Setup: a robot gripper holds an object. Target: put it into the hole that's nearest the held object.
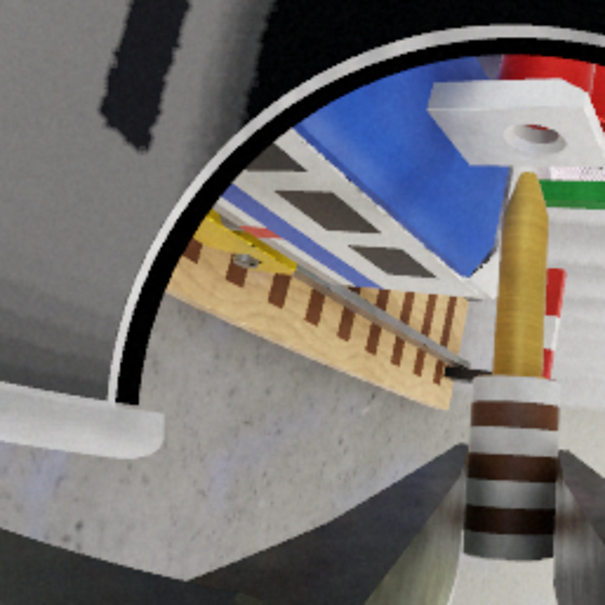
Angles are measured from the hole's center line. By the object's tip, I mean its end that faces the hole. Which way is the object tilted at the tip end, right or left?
Left

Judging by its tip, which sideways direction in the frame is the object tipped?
Left

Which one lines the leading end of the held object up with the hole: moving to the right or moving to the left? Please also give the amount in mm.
0.1 mm left

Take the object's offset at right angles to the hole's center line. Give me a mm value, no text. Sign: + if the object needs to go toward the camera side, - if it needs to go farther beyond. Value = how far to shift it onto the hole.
-2.1

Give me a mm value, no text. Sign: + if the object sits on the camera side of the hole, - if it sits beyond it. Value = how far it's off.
2.1

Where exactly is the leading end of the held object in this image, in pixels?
x=528, y=175

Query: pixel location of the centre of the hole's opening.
x=535, y=139

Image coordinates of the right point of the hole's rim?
x=562, y=144

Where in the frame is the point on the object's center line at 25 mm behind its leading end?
x=520, y=316

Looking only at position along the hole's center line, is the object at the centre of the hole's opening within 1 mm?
No

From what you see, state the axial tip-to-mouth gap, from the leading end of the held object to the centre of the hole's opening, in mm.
8.3

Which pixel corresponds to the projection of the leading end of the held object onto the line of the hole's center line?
x=526, y=180

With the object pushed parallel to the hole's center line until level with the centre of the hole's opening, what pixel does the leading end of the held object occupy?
x=537, y=134
